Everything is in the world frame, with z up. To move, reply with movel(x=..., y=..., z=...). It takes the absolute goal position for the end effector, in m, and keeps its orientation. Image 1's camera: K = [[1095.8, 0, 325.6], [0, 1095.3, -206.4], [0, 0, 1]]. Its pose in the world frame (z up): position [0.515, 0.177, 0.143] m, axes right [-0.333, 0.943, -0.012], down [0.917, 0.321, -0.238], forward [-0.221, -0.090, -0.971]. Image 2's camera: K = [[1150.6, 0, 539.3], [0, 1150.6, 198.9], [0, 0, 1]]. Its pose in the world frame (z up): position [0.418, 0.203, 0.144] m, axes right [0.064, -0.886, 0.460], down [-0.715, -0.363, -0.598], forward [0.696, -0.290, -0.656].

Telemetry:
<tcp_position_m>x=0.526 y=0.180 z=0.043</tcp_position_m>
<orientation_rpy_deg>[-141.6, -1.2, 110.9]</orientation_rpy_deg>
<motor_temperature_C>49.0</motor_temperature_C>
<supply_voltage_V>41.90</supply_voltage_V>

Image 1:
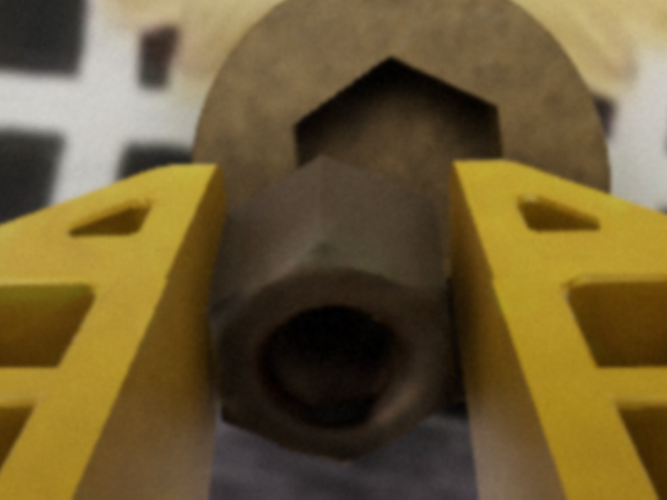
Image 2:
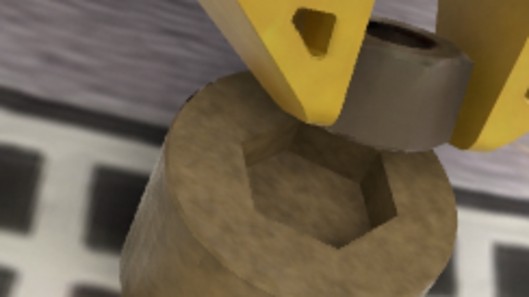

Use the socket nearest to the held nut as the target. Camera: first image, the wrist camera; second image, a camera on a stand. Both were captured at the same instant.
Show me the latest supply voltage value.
41.90 V
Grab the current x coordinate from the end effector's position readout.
0.526
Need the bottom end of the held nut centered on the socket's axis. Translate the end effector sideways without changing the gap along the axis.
movel(x=0.518, y=0.184, z=0.043)
